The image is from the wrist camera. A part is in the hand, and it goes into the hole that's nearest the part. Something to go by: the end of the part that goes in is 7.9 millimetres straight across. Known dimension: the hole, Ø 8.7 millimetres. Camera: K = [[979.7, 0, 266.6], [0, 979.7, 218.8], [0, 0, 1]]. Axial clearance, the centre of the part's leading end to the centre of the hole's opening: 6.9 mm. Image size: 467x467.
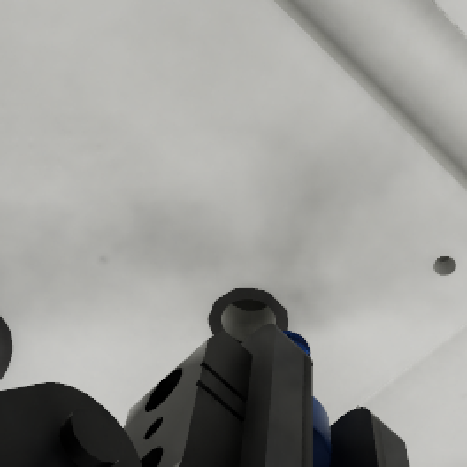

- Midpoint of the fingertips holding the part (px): (280, 452)
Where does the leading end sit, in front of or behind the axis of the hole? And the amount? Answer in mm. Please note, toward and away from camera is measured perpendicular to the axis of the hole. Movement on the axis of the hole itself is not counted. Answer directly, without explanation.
0.2 mm behind
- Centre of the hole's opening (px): (248, 322)
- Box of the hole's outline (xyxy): [220, 299, 276, 345]
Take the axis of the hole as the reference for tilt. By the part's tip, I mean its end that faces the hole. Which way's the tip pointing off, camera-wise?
Away from the camera.
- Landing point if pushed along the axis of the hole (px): (284, 325)
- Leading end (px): (284, 351)
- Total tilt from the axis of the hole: 7°
